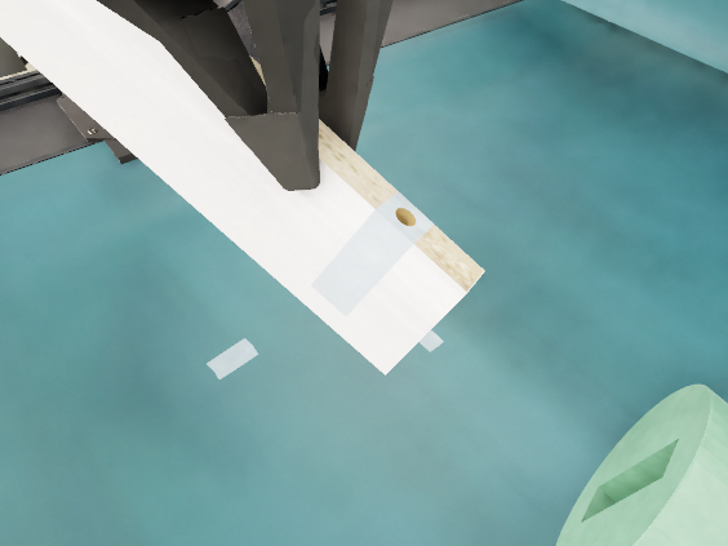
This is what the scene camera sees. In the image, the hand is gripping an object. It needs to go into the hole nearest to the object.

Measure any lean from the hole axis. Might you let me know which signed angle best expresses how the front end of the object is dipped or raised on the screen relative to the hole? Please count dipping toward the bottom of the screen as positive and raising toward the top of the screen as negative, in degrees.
+3°

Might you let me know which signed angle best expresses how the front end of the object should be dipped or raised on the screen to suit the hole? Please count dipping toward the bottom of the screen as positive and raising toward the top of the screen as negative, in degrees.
-3°

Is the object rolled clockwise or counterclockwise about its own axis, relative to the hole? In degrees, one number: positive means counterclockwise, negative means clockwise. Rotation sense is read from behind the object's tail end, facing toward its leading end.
+14

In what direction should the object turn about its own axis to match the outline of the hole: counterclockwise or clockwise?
clockwise

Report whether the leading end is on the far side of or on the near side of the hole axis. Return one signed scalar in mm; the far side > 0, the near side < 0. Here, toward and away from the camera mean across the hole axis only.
-1

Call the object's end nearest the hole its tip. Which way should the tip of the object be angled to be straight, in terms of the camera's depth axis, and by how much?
Toward the camera, 3°

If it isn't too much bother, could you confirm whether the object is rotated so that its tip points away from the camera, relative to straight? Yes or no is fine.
Yes

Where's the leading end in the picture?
(433, 324)

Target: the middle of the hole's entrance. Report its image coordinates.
(627, 482)

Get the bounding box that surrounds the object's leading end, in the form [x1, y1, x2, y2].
[385, 271, 484, 375]

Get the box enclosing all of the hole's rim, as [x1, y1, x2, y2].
[580, 438, 679, 523]

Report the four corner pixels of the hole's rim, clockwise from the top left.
(597, 487), (679, 438), (662, 477), (580, 523)

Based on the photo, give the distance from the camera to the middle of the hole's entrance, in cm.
30.4 cm

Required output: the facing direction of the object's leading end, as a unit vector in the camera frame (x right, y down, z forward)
[0.73, 0.68, 0.11]

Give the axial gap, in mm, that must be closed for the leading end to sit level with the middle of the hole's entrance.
93 mm

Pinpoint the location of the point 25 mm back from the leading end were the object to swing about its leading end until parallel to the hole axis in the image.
(379, 281)

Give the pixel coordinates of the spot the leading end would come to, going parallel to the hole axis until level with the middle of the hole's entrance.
(630, 480)
